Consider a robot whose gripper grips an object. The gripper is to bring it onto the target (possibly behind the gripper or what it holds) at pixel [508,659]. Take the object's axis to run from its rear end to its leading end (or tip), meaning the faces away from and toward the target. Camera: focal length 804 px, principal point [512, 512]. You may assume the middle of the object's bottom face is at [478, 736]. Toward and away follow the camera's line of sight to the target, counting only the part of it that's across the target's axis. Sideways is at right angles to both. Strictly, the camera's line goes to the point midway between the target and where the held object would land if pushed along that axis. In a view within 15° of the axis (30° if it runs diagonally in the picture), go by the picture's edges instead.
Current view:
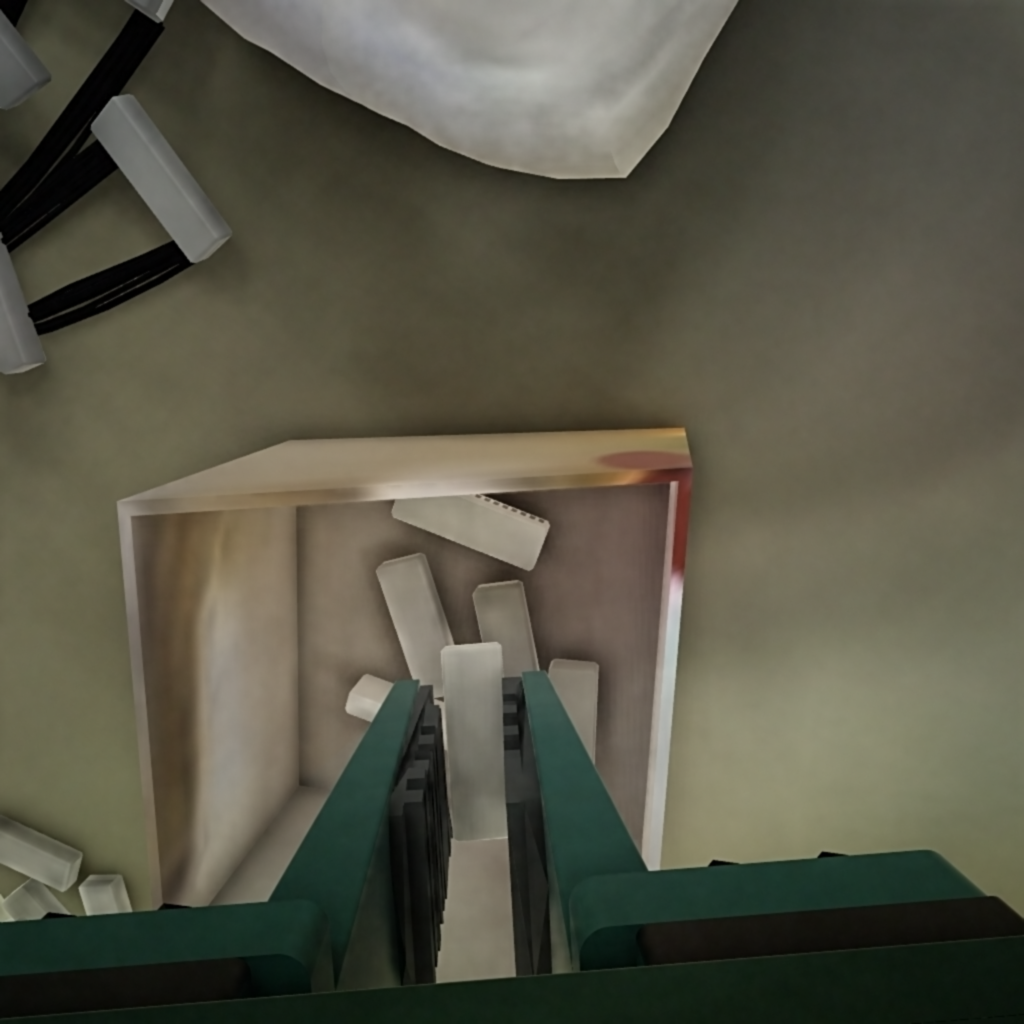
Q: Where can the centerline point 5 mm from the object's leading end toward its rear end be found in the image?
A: [477, 741]
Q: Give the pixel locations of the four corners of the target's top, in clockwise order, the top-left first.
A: [470, 592], [518, 586], [545, 725], [499, 729]
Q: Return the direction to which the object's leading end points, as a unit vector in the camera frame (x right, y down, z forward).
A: [-0.01, 0.12, 0.99]
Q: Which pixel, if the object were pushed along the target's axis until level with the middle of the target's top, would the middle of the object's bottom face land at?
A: [512, 656]
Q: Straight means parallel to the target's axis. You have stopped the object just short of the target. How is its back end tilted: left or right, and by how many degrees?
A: Right, 2°
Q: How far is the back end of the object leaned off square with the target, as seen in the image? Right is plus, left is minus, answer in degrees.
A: 2°
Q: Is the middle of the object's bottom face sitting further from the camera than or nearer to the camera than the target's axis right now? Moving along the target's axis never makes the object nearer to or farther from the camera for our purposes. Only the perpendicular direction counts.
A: nearer
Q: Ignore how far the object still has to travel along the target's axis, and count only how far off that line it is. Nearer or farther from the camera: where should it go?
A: farther
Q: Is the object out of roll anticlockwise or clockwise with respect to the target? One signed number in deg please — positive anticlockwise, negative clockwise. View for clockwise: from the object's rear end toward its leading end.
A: -5
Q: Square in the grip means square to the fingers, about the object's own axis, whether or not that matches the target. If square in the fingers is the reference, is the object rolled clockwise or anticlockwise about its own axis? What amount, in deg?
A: 1° anticlockwise
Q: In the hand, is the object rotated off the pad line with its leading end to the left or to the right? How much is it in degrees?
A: 1° right
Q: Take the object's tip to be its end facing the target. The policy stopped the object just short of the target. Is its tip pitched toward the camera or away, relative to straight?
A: Its tip is pitched away from the camera.
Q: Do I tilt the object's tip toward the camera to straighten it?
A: Yes.
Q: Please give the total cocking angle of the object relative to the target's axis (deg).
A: 24
